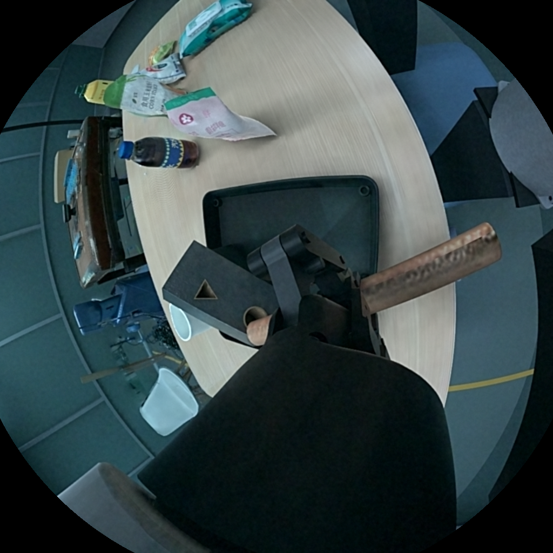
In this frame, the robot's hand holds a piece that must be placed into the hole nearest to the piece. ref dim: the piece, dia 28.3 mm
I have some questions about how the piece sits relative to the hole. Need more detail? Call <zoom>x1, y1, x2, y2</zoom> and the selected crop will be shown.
<zoom>180, 290, 290, 400</zoom>
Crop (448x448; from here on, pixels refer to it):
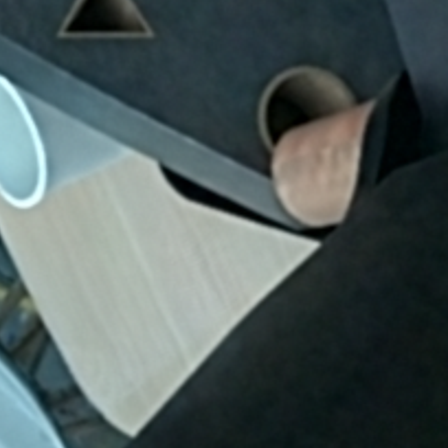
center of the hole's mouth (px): x=310, y=119
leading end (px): x=309, y=176
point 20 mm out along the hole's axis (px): x=336, y=107
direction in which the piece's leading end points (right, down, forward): [-0.71, 0.37, 0.59]
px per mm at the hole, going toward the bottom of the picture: 3.3
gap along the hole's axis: 15.1 mm
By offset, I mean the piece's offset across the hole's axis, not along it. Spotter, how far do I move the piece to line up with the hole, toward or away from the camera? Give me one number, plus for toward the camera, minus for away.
-13.5 mm
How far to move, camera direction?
13.5 mm away from the camera.
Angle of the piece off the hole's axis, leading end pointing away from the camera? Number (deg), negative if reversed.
-20
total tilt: 20 degrees
